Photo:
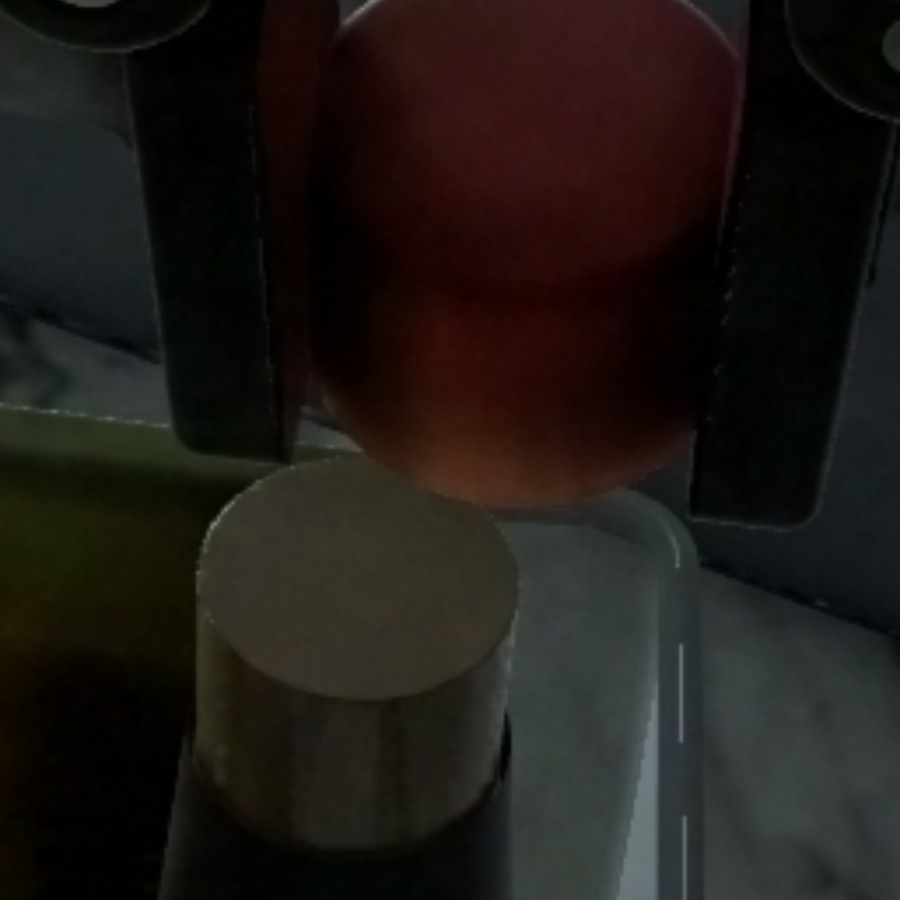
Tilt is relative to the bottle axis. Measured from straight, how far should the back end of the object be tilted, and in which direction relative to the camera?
9°, away from the camera
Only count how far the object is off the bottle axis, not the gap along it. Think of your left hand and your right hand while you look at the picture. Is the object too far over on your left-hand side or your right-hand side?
It's too far over on the right-hand side.
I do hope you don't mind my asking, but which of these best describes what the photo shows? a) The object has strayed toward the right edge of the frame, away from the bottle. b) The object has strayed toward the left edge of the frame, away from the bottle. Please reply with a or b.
a
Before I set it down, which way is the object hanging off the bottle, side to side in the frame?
Right
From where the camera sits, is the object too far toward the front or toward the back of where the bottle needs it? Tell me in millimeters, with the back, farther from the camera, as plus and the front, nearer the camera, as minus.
-4.2 mm
